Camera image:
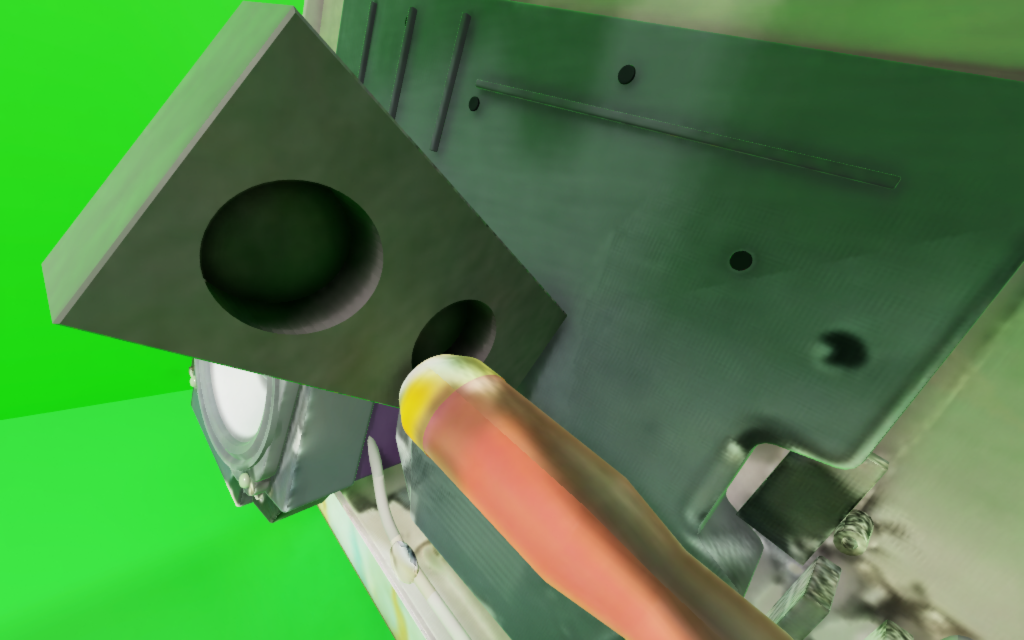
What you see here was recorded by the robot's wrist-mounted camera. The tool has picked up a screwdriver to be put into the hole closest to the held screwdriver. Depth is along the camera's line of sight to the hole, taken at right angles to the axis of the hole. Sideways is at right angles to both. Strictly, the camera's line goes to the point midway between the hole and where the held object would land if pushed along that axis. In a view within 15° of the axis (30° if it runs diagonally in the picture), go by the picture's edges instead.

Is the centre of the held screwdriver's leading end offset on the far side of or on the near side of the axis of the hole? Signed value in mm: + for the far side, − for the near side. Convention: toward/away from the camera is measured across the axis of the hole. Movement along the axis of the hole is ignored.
-0.8

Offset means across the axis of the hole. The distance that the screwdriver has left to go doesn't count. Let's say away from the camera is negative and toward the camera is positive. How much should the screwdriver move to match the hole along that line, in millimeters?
-0.8 mm
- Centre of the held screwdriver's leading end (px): (431, 383)
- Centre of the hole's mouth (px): (457, 345)
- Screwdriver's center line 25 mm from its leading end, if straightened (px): (489, 436)

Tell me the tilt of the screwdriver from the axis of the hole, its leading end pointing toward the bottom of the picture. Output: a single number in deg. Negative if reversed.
-1

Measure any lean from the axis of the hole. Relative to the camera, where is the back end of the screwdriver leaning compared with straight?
Away from the camera

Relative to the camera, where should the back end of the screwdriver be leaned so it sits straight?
Toward the camera
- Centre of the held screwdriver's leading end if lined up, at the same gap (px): (462, 349)

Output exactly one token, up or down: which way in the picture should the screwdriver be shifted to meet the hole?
up
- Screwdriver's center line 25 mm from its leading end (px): (488, 439)
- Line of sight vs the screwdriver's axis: 56°
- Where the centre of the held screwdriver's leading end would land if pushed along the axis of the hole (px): (426, 379)
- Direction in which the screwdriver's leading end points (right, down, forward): [-0.70, -0.50, 0.52]
